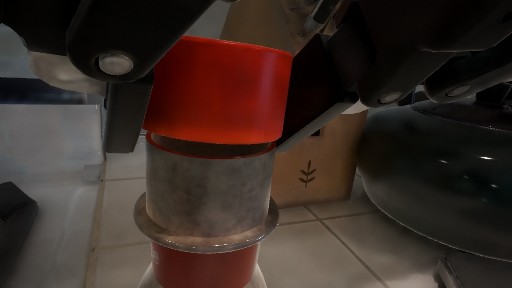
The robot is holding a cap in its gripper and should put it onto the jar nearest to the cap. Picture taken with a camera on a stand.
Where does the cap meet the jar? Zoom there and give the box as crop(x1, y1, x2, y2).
crop(70, 0, 350, 280)
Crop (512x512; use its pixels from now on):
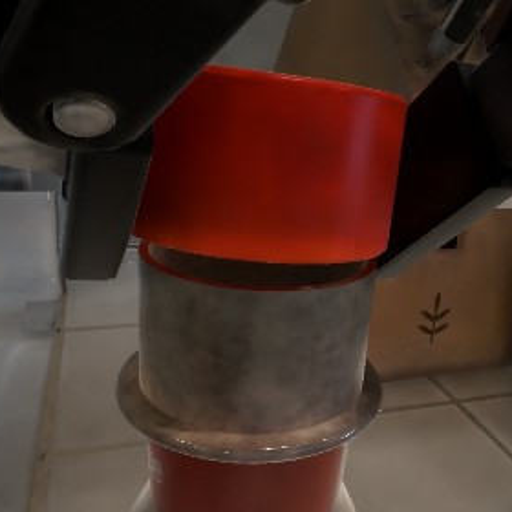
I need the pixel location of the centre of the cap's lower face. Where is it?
[257, 231]
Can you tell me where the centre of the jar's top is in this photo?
[261, 249]
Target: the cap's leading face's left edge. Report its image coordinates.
[122, 218]
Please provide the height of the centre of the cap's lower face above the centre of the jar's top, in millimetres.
2.4 mm
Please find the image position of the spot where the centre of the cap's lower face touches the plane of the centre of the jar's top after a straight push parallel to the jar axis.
[256, 245]
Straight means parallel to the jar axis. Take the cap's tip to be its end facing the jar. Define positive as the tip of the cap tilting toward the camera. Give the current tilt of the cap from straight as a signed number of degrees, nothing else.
4
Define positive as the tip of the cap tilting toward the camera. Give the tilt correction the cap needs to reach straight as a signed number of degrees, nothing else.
-4
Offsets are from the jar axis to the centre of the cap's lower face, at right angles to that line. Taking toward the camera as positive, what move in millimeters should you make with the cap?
2.2 mm
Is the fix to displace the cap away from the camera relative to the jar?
No
